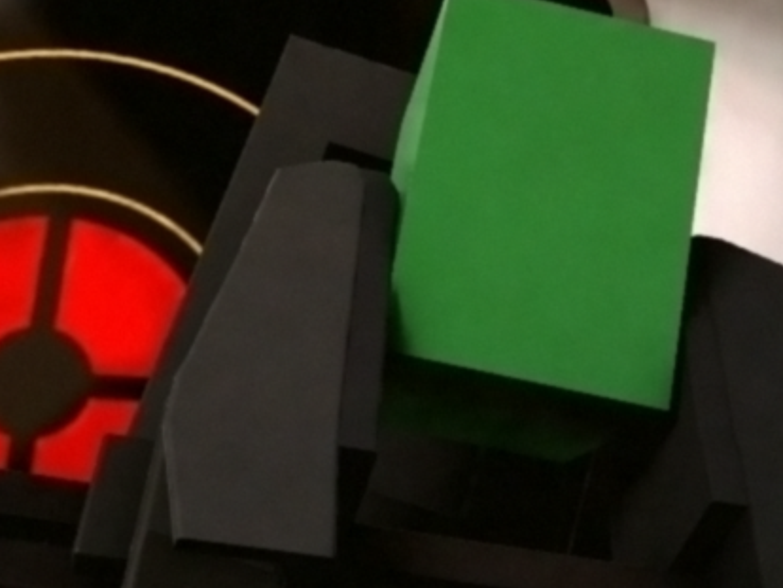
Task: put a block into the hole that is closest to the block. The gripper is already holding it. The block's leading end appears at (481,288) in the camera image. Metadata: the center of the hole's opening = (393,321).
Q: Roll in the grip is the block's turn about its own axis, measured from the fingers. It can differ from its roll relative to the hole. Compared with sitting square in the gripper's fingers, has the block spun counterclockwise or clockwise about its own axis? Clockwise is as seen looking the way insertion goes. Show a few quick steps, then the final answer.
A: Across its lower end, its midline runs from (372,264) to (588,312)
Square in the fingers, that would run from (371,269) to (588,307)
So it's rolled about 3° clockwise
Final answer: clockwise
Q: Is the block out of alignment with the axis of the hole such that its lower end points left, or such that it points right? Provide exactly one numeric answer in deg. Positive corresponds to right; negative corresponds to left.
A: -4
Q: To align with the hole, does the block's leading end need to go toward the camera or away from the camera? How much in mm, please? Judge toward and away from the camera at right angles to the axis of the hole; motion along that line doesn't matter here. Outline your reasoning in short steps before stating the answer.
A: Lower end at (481,288), hole at (393,321)
Gap along the axis ≈ 5.1 mm
Pushed straight in, it lands at (475,302)
Its miss has a component of 43.8 px away from the camera
Scale that way ≈ 7.7 px/mm
Offset = 43.8 / 7.7 = 5.7 mm
Final answer: toward, 5.7 mm
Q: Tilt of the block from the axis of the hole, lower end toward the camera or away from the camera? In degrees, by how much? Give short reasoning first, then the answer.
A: Lower end at (481,288)
30 mm back along its center line: (536,213)
If it were straight, that would be at (522,187)
The difference has a component of 20.3 px toward the camera
At about 9.14 px/mm, that's 20.3 / 9.14 = 2.2 mm
Its rear end leans asin(2.2 / 30) = 4° that way, so its lower end points away from the camera
Final answer: away, 4 deg
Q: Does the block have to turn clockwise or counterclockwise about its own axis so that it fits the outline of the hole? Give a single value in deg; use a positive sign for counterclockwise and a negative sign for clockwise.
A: -7
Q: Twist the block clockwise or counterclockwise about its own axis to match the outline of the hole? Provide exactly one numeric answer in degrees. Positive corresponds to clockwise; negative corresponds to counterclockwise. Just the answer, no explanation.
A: 7
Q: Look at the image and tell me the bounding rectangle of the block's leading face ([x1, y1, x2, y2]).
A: [340, 123, 609, 463]
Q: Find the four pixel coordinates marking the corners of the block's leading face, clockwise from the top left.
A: (401,123), (609,171), (565,463), (340,417)
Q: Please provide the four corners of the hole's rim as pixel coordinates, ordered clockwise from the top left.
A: (328,141), (555,214), (465,521), (214,440)
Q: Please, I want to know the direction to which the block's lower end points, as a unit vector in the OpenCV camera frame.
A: [-0.17, 0.29, 0.94]
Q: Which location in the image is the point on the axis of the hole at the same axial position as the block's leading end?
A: (396,308)
